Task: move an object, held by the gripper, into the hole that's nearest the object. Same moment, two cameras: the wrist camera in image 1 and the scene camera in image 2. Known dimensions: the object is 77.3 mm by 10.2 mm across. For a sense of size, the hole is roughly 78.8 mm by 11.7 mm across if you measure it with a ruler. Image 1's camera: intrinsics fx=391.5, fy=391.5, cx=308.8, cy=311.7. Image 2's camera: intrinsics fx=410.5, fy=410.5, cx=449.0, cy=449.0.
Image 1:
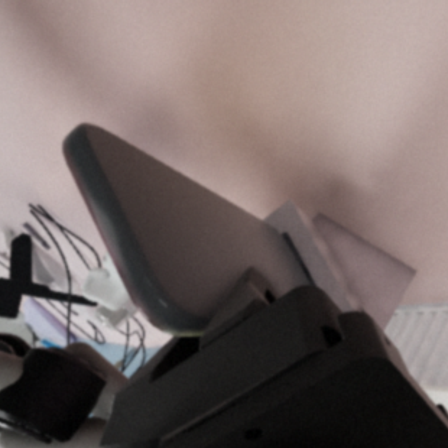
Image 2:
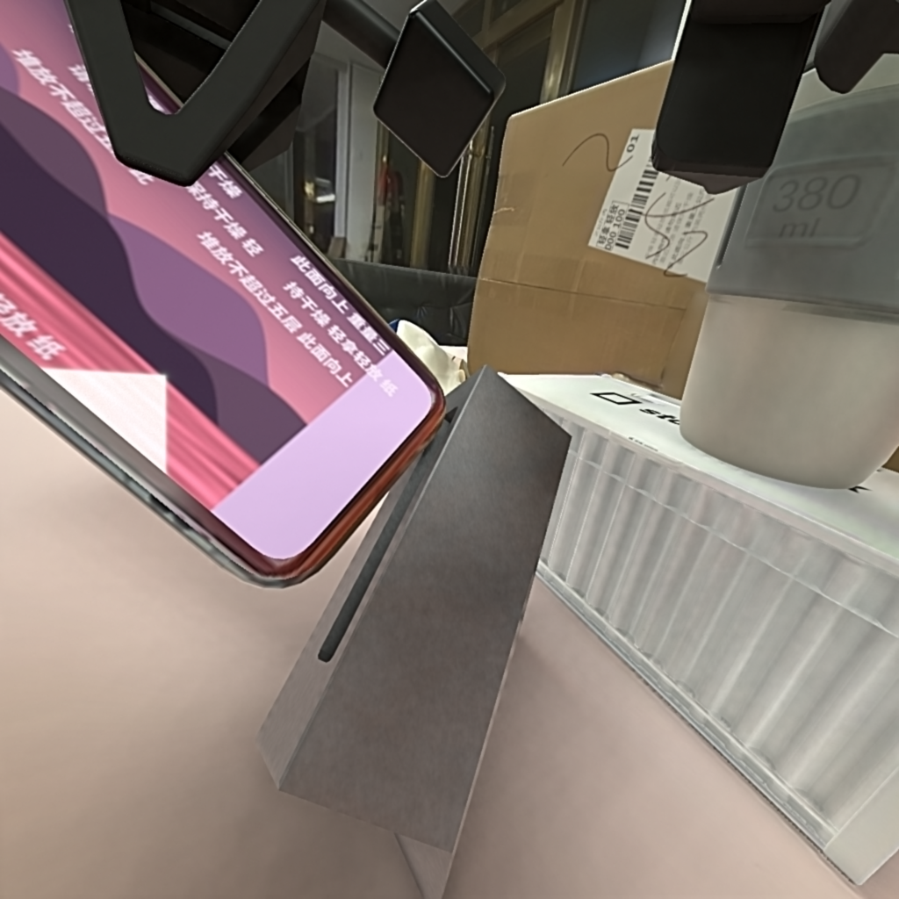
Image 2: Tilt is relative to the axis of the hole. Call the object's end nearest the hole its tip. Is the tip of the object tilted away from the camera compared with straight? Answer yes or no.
no
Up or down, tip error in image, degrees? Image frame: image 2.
Down 10°
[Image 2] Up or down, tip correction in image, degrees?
Up 10°
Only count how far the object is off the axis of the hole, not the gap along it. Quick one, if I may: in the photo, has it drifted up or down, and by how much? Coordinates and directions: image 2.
Up, 2.7 mm
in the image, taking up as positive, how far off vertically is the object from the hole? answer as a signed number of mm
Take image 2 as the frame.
+2.7 mm
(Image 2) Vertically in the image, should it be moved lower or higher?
Lower
